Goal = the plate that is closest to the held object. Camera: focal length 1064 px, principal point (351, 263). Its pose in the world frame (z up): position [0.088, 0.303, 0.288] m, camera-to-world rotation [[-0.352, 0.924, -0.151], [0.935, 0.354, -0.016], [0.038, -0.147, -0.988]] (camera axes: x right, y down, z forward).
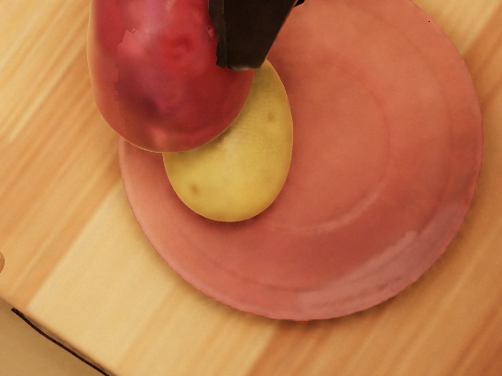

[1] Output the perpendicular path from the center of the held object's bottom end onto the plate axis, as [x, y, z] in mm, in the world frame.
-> [-5.0, 29.6, 0.0]

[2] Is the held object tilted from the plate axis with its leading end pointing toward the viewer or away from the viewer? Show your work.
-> If it were straight, the held object would be seen about 20° from end-on
It's seen about 29° from end-on
Its rear end leans 29 - 20 = 9° away from the viewer, so its leading end points toward the viewer
Answer: Toward

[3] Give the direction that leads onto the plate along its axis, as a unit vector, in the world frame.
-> [0.00, 0.00, -1.00]

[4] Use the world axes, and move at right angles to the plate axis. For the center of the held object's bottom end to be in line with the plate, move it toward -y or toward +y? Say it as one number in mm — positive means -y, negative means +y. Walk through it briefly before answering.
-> Move to the right ≈ 27.5 mm, along [-0.55, 0.84, 0.00]
Move away from the viewer ≈ -12.0 mm, along [-0.84, -0.55, 0.00]
y: 27.5 × 0.84 + -12.0 × -0.55 = 29.7 mm
Answer: -29.7

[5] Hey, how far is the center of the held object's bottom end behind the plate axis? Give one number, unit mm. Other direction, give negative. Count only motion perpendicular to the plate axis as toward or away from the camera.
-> +12.0

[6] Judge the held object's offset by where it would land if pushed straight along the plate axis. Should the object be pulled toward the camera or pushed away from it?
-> pulled

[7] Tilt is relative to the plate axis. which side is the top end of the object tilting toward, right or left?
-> right

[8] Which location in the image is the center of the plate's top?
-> (302, 139)

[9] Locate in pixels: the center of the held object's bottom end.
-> (176, 77)

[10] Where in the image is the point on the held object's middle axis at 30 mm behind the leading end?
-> (166, 9)

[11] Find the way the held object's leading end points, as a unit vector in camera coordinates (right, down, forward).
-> [-0.09, 0.32, 0.94]

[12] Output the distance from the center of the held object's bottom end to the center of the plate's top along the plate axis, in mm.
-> 33.8 mm

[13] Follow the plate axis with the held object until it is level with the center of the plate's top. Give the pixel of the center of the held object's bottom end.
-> (192, 118)

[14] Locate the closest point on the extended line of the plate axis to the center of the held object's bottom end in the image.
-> (300, 102)

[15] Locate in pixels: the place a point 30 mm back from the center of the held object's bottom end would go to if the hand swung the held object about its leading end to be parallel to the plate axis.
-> (159, 32)

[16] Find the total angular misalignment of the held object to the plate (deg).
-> 10°
